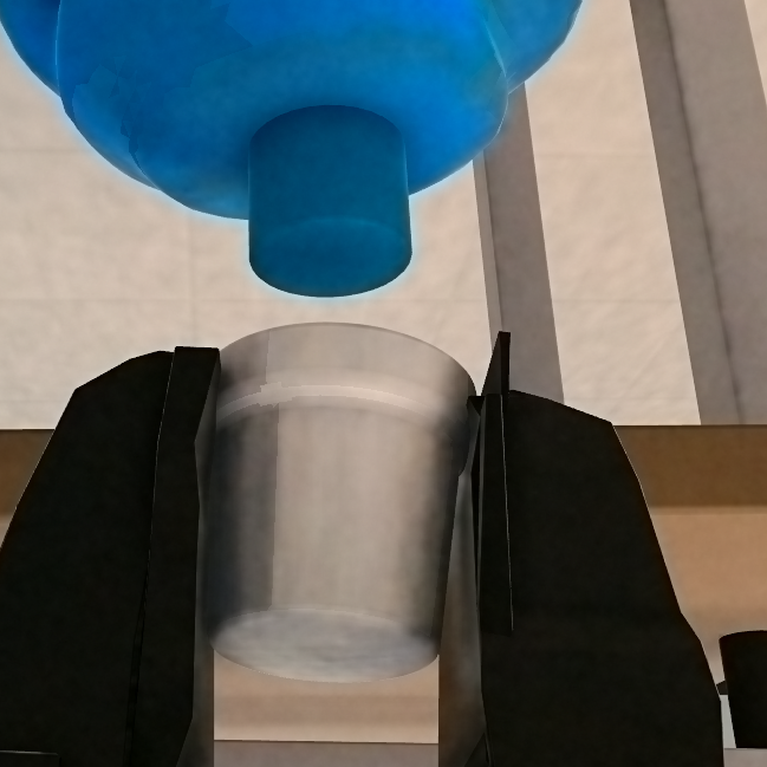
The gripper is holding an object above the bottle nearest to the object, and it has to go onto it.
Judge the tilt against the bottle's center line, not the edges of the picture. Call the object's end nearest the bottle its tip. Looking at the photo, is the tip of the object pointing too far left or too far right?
It's pointing too far right.
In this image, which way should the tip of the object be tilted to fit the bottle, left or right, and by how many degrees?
Left, 5 degrees
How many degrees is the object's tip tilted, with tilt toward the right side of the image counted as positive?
5°
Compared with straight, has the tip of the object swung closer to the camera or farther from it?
farther
